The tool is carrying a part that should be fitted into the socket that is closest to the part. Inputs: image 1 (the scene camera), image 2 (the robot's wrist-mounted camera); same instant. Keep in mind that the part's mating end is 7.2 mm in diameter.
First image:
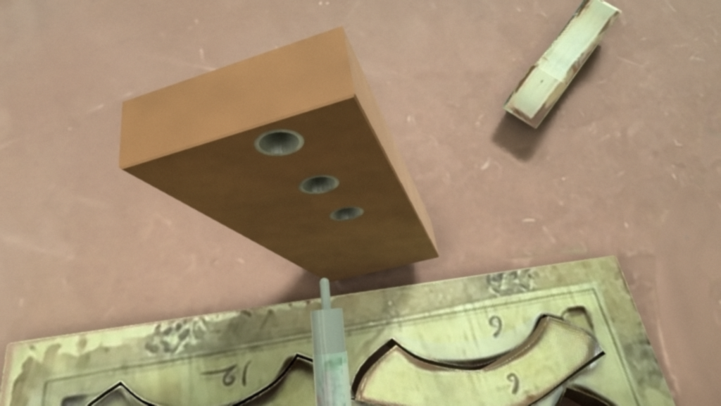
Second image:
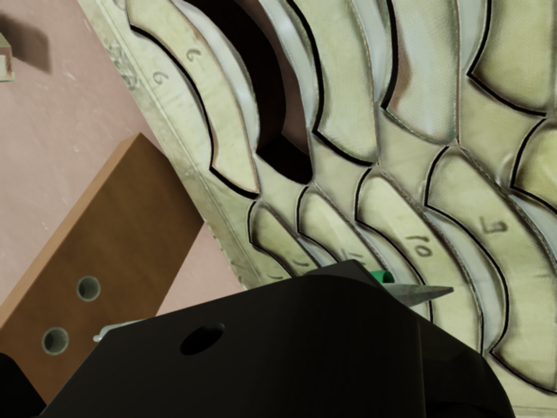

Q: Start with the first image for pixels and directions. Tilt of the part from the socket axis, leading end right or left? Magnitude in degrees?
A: 3.2 deg right
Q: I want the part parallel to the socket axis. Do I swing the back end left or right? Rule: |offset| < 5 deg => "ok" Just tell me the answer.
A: ok
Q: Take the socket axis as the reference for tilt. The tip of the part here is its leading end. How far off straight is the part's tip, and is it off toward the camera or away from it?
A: 8.9°, toward the camera
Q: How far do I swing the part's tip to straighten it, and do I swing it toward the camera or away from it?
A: 8.9°, away from the camera
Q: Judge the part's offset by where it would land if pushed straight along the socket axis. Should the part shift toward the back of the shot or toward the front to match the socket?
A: Toward the front
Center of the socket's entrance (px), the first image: (318, 184)
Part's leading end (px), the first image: (324, 277)
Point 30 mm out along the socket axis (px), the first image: (335, 306)
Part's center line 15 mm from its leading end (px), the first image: (329, 345)
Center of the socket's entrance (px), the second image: (55, 340)
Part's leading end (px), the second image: (94, 338)
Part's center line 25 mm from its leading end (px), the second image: (146, 331)
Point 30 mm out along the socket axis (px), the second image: (98, 339)
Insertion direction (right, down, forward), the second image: [-0.74, 0.19, 0.65]
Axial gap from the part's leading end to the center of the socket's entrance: 22.7 mm
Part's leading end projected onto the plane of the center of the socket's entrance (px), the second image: (62, 340)
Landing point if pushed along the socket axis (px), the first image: (312, 189)
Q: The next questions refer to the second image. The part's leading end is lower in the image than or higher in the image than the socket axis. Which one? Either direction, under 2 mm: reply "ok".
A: ok
